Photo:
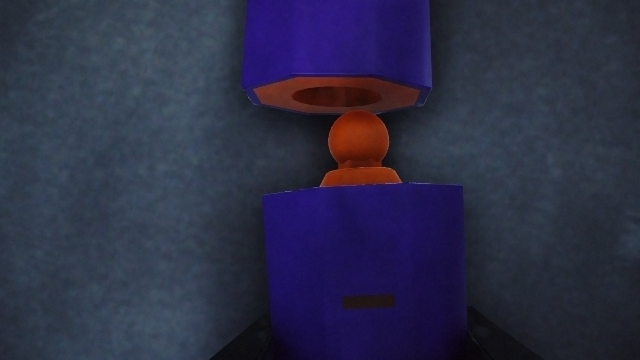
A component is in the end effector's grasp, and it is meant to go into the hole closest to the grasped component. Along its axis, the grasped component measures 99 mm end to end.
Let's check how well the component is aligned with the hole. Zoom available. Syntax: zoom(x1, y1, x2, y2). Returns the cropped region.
zoom(220, 30, 500, 310)
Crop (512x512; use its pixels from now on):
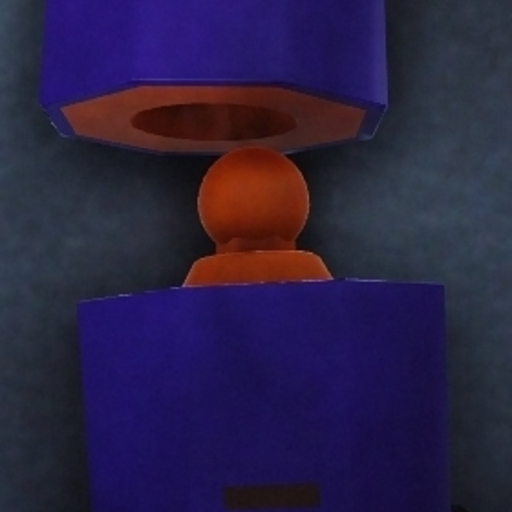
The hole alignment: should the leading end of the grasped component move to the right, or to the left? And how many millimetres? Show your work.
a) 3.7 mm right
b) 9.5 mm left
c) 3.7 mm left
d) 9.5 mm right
Leading end at [250, 148], hole at [213, 122]
Gap along the axis ≈ 3.4 mm
Pushed straight in, it lands at [251, 113]
Its miss has a component of 37.0 px to the right
Scale that way ≈ 9.9 px/mm
Offset = 37.0 / 9.9 = 3.7 mm
So: c
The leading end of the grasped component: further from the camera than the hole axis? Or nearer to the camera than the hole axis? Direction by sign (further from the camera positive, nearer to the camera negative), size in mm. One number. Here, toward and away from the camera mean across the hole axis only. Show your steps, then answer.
Leading end at [250, 148], hole at [213, 122]
Gap along the axis ≈ 3.4 mm
Pushed straight in, it lands at [251, 113]
Its miss has a component of 8.6 px nearer to the camera
Scale that way ≈ 2.12 px/mm
Offset = 8.6 / 2.12 = 4.1 mm
So: -4.1
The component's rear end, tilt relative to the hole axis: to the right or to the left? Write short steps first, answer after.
Leading end at [250, 148]
30 mm back along its center line: [266, 452]
If it were straight, that would be at [246, 453]
The difference has a component of 20.2 px to the right
At about 10.33 px/mm, that's 20.2 / 10.33 = 2.0 mm
Its rear end leans asin(2.0 / 30) = 4° that way, so its leading end points to the left
So: right
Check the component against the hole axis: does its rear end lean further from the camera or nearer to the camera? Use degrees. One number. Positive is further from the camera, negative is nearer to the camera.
0
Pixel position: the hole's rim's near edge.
[213, 103]
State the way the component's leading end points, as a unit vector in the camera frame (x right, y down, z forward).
[-0.05, -0.99, 0.10]
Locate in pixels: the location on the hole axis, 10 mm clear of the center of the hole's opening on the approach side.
[212, 218]
